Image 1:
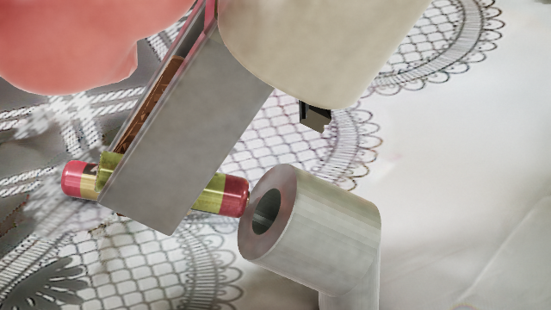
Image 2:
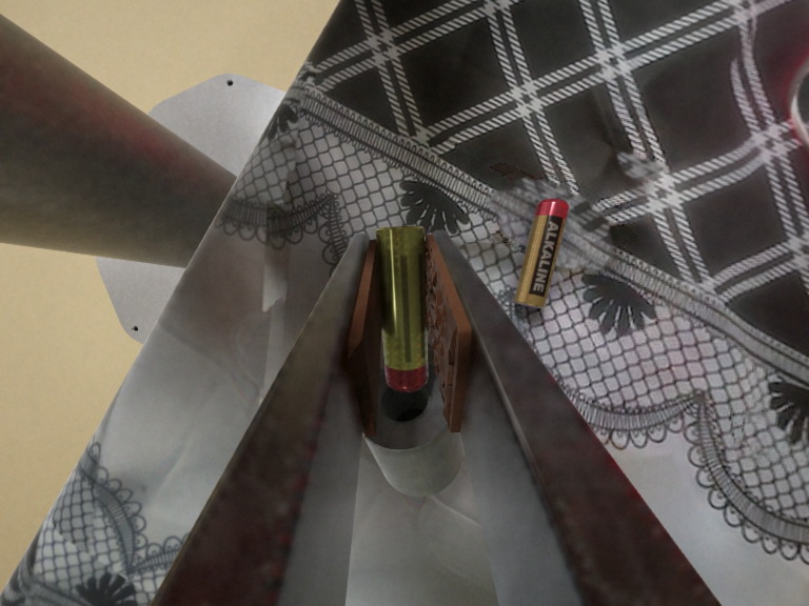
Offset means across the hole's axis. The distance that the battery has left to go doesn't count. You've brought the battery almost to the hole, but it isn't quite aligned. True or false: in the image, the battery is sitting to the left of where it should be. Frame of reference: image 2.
False
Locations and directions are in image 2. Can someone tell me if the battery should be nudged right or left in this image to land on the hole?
It should be nudged left.
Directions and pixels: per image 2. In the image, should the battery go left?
Yes
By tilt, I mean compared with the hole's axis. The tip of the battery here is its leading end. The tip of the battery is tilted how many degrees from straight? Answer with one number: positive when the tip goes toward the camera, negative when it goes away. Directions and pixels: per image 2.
+19°
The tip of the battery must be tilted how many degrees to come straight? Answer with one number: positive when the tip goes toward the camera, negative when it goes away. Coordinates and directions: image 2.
-19°
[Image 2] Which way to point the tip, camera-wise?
Away from the camera.
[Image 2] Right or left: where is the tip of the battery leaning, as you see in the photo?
left
